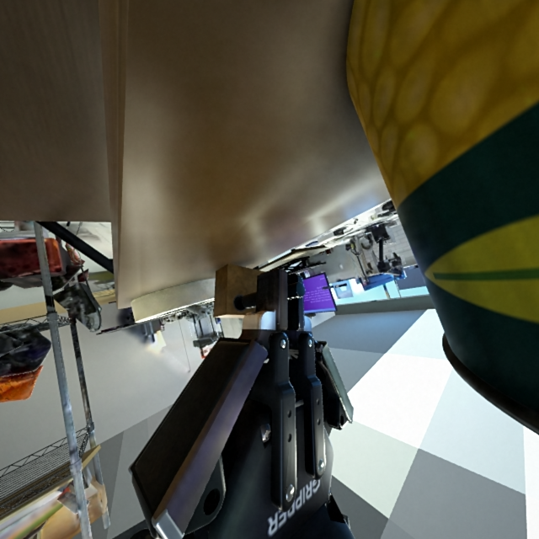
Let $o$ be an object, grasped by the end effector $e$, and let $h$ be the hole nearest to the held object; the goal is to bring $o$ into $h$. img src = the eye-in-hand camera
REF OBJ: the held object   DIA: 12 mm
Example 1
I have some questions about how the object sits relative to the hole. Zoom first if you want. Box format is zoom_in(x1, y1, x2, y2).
zoom_in(200, 250, 300, 350)
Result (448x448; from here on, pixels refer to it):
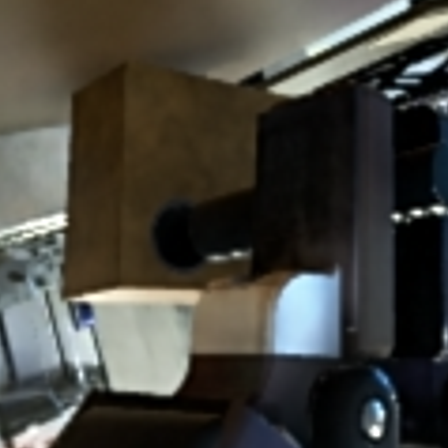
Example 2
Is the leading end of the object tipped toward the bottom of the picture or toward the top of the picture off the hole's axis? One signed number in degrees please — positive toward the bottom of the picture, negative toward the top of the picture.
-2
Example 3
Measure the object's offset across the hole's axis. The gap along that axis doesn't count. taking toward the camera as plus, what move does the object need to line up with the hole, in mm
-7.6 mm
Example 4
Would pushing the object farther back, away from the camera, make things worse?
No
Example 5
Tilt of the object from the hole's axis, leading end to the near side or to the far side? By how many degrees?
3° to the near side
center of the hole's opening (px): (183,235)
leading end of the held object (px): (214,229)
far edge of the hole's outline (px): (210,228)
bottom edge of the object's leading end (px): (222,261)
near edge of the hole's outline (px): (156,243)
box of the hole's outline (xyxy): [155, 203, 211, 268]
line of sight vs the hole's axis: 33°
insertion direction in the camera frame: [-0.65, 0.27, 0.71]
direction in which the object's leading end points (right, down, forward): [-0.69, 0.25, 0.68]
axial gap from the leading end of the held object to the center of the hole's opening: 22.0 mm
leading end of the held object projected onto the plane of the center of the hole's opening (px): (153,246)
